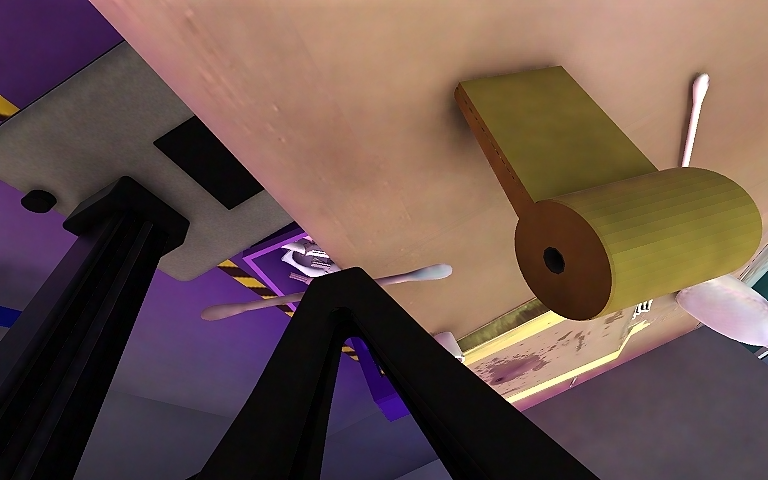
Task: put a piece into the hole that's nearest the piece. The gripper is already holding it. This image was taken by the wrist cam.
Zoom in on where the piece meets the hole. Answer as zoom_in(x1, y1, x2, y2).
zoom_in(320, 100, 650, 430)
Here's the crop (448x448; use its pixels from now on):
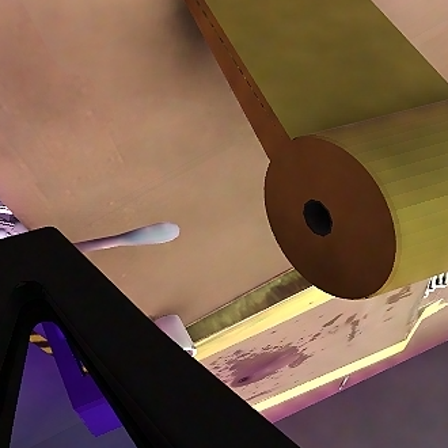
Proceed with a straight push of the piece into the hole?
No. Tilt the piece's tail end 5° down in the image and 9° closer to the camera, pivoting on its leading end. Shift the piece 4.8 mm down in the image and 20.4 mm closer to the camera. Then guide it straight in.
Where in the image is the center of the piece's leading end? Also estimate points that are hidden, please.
(179, 229)
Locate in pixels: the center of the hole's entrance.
(317, 217)
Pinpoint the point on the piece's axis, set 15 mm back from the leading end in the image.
(109, 241)
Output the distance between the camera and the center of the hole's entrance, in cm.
7.4 cm
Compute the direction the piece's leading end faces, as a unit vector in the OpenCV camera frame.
[0.98, -0.18, -0.01]
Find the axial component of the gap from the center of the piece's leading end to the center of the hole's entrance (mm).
15.1
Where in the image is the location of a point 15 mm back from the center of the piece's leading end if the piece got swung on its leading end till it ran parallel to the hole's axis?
(111, 247)
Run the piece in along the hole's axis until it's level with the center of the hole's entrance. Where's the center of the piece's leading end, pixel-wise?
(244, 211)
